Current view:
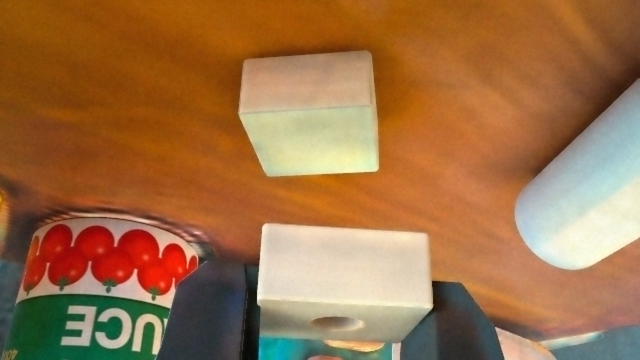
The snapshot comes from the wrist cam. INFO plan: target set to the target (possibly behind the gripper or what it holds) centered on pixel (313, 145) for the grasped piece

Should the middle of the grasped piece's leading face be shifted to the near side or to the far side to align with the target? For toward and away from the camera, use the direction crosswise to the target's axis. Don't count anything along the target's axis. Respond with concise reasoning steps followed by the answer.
Leading end at [338, 254], target at [313, 145]
Gap along the axis ≈ 28.7 mm
Pushed straight on, it lands at [338, 135]
Its miss has a component of 10.3 px to the near side
Scale that way ≈ 2.24 px/mm
Offset = 10.3 / 2.24 = 4.6 mm
Answer: Far side
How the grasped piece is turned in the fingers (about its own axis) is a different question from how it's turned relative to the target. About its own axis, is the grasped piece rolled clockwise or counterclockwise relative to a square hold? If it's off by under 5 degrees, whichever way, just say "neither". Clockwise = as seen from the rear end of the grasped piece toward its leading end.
neither
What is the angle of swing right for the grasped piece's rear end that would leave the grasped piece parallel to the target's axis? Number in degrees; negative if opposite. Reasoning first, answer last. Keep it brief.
Leading end at [338, 254]
10 mm back along its center line: [337, 301]
If it were straight, that would be at [338, 301]
The difference has a component of 0.5 px left
At about 5.02 px/mm, that's 0.5 / 5.02 = 0.1 mm
Its rear end leans asin(0.1 / 10) = 1° that way, so its leading end points right
Answer: +1
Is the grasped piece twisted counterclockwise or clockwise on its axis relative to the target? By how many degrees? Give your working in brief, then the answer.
Across its leading end, its midline runs from [262, 249] to [412, 258]
Matched to the target, that would run from [264, 255] to [414, 252]
So it's rolled about 12° clockwise
Answer: 12 degrees clockwise
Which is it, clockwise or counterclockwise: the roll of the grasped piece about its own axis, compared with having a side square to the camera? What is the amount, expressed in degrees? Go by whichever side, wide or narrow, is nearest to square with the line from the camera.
6 degrees clockwise
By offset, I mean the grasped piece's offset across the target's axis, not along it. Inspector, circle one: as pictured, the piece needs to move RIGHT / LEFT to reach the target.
Left
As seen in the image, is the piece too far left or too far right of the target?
Too far right
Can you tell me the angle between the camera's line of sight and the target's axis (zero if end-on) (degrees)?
59
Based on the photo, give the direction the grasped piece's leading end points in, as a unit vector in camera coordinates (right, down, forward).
[0.03, -0.89, 0.46]
